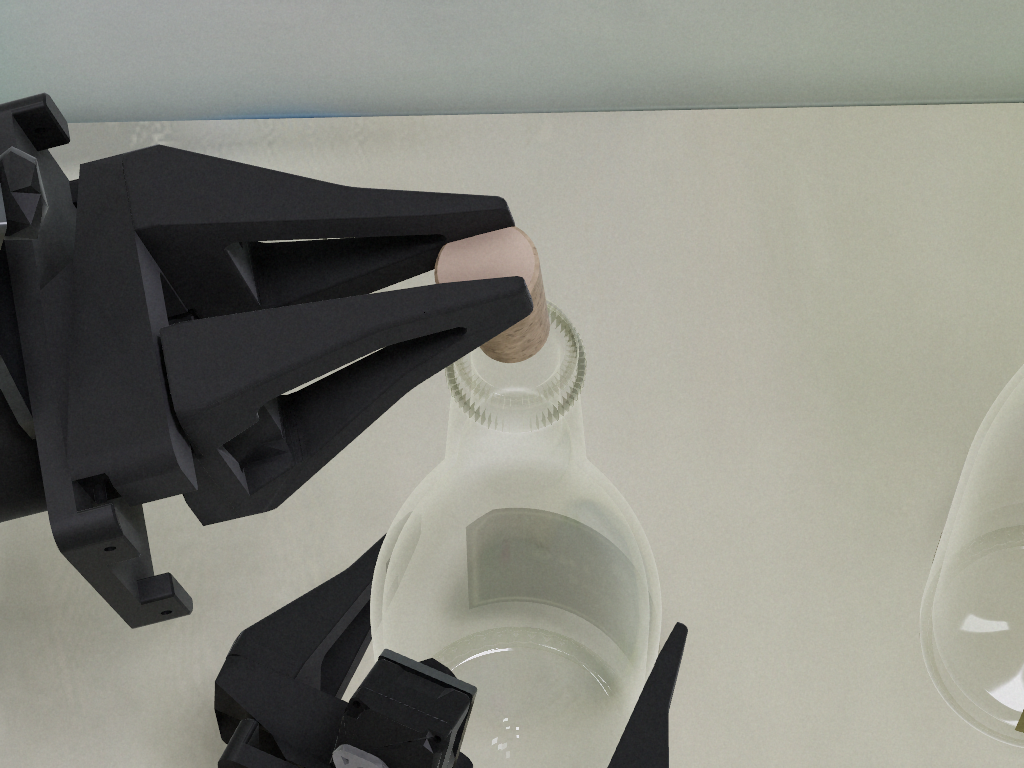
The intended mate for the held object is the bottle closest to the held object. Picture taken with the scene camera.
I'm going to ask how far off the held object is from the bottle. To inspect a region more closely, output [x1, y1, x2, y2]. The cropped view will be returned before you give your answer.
[380, 190, 600, 410]
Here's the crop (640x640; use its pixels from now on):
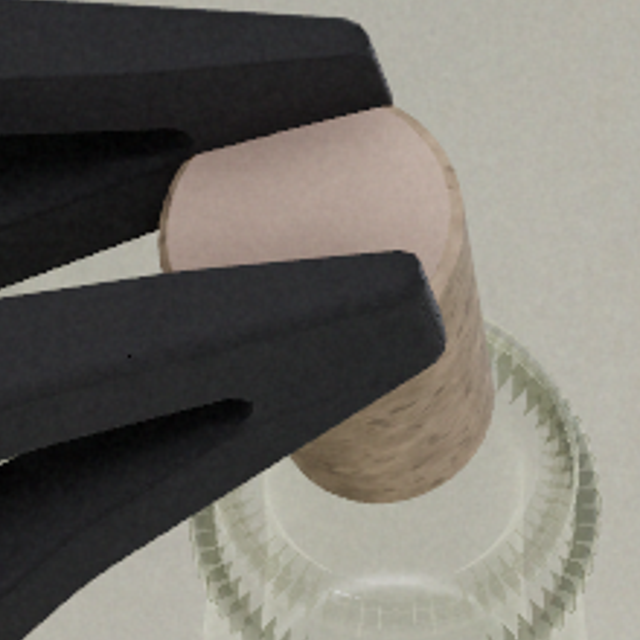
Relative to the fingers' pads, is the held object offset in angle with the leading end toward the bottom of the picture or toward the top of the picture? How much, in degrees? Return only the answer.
2.5° down
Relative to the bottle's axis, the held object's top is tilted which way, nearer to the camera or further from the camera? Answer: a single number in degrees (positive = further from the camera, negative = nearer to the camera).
-1.5
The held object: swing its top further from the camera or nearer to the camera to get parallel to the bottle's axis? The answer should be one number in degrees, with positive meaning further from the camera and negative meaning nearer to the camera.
1.5
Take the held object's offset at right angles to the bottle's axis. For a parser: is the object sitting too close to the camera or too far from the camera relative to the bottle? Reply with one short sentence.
It is too far from the camera.
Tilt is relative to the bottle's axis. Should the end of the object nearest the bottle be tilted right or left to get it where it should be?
left
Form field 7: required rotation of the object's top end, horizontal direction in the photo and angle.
Right, 10.1°
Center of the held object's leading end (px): (387, 407)
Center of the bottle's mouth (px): (394, 451)
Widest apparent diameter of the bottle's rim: 288 px
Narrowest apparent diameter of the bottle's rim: 258 px
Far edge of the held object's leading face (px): (387, 306)
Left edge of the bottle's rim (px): (249, 451)
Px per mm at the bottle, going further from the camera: 11.8
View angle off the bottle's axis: 25.3°
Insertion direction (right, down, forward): [0.00, 0.42, 0.91]
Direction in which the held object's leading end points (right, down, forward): [0.18, 0.39, 0.91]
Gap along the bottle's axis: 4.6 mm
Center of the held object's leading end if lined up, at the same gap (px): (394, 425)
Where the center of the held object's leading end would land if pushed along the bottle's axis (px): (387, 433)
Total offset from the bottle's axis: 1.6 mm
